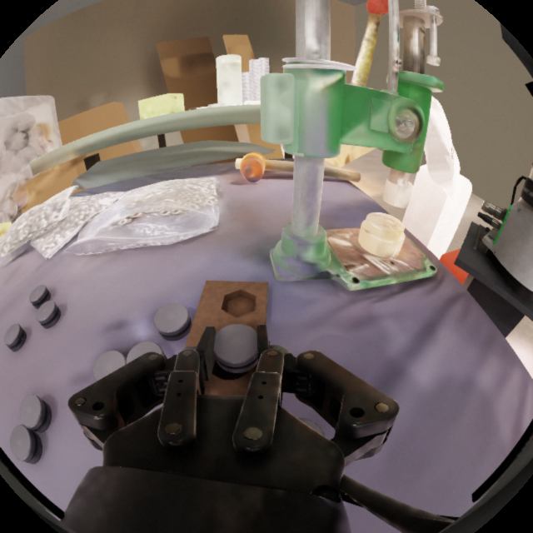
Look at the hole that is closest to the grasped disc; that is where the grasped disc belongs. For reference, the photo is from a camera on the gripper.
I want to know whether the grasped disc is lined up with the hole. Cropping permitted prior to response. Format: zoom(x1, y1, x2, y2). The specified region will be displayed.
zoom(180, 280, 310, 410)
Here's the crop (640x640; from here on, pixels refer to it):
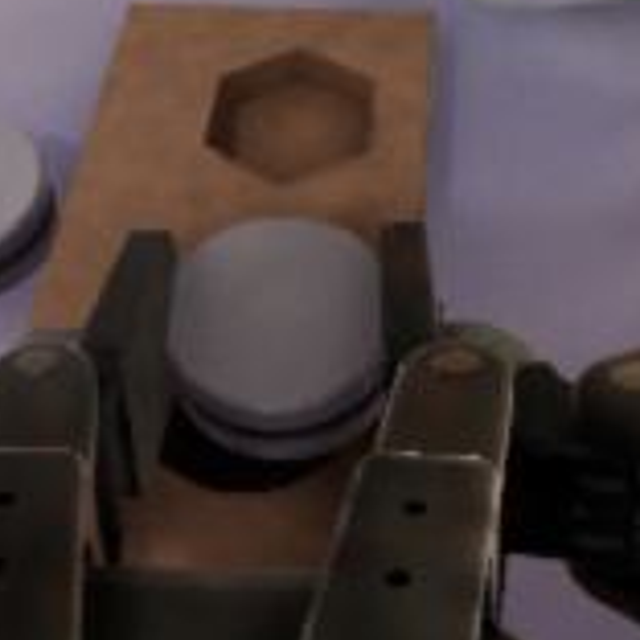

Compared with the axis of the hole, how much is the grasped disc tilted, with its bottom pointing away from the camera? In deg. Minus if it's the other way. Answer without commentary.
-3

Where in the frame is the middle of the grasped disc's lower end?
[285, 366]

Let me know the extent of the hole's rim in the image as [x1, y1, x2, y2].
[135, 296, 361, 493]

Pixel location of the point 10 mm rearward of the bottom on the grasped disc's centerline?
[279, 329]

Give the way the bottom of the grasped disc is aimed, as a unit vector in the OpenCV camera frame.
[0.00, 0.81, 0.59]

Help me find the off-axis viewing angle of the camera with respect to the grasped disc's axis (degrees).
33

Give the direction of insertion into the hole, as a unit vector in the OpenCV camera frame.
[0.01, 0.78, 0.63]

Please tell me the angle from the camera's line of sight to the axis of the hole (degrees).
29

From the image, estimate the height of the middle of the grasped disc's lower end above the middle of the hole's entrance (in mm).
3.8

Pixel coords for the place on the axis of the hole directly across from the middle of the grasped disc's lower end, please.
[243, 379]

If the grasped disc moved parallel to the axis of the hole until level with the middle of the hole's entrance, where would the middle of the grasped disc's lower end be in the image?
[288, 377]
